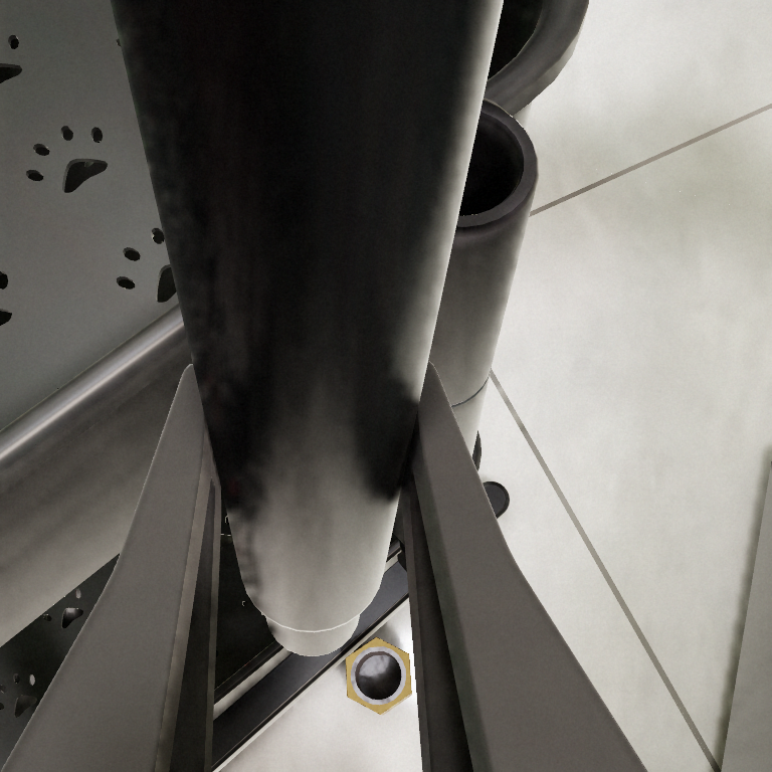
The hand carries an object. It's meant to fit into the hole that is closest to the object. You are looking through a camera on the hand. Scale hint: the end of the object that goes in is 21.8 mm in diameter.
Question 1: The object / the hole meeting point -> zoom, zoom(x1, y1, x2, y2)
zoom(140, 420, 480, 760)
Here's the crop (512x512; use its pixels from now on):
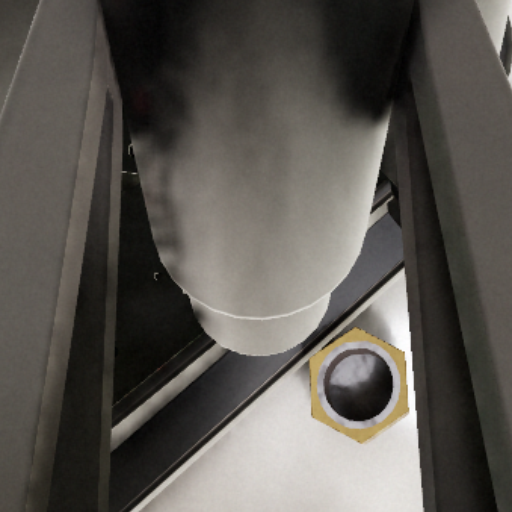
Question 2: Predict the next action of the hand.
Swing the object's top 6° to the left and 10° toward the bottom of the picture, pivoting on its lower end. Move the object 1.9 mm to the right. Then guide it straight in.
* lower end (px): (260, 285)
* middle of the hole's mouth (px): (358, 384)
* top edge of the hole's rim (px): (358, 347)
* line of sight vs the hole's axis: 4°
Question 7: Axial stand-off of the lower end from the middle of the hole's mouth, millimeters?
Can't tell exactly from nearly end-on: about 280 to 333 mm. A side view would help.
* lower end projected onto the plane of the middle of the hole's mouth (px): (353, 384)
